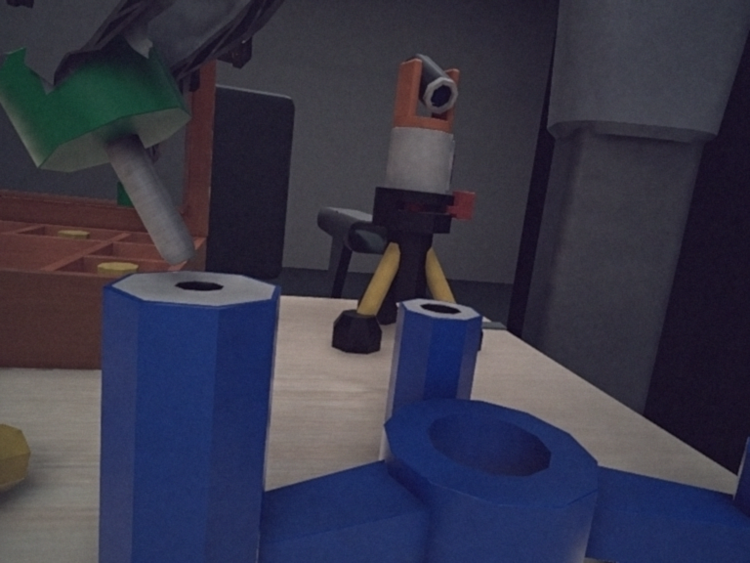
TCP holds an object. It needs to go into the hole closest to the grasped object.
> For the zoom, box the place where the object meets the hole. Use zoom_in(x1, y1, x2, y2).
zoom_in(60, 120, 260, 320)
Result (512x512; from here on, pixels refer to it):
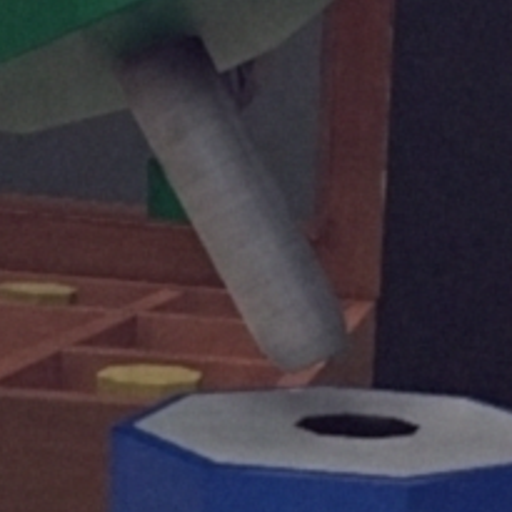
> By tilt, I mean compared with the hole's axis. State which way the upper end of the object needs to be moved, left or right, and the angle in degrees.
Right, 29 degrees
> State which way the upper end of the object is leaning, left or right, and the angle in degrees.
Left, 29 degrees
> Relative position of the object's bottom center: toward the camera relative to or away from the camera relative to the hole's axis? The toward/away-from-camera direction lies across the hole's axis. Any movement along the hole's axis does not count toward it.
toward
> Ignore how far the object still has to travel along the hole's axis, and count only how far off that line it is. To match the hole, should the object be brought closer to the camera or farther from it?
Farther
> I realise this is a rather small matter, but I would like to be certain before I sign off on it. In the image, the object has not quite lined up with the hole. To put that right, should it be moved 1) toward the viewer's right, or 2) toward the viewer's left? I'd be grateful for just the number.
1
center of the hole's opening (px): [358, 425]
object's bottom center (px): [320, 363]
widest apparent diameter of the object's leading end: 79 px
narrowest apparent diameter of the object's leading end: 1 px
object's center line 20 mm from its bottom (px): [205, 146]
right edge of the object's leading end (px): [355, 346]
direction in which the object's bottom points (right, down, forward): [0.41, 0.89, 0.19]
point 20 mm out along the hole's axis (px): [370, 199]
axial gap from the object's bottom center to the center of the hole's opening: 5.8 mm
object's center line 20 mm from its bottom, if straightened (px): [330, 126]
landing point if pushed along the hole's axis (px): [317, 428]
